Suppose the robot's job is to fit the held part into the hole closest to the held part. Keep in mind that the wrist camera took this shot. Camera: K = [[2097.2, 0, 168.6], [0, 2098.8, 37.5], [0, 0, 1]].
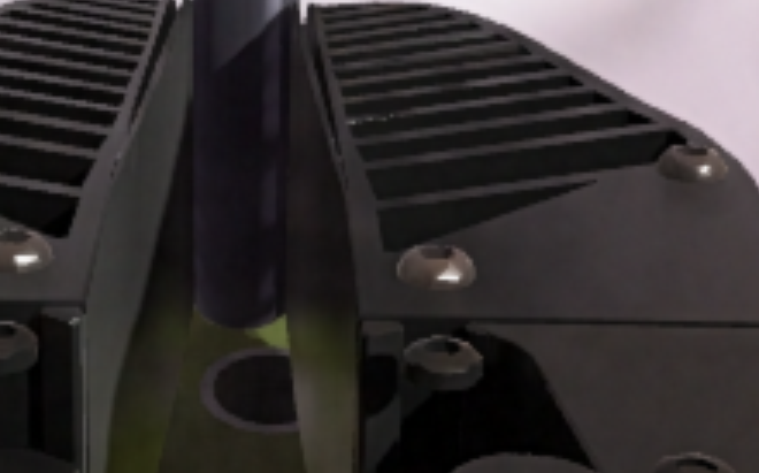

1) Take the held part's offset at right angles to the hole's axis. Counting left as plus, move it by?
-2.4 mm

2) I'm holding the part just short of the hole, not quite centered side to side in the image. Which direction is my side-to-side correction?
Rightward.

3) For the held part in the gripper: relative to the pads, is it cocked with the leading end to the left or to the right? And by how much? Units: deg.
0°

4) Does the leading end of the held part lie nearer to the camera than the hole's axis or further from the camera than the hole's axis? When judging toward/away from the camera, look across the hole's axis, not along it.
Further
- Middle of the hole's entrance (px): [270, 388]
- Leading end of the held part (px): [241, 307]
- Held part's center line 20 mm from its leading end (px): [244, 86]
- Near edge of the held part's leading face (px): [240, 336]
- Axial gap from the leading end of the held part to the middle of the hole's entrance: 5.0 mm
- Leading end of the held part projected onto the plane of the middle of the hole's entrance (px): [240, 358]
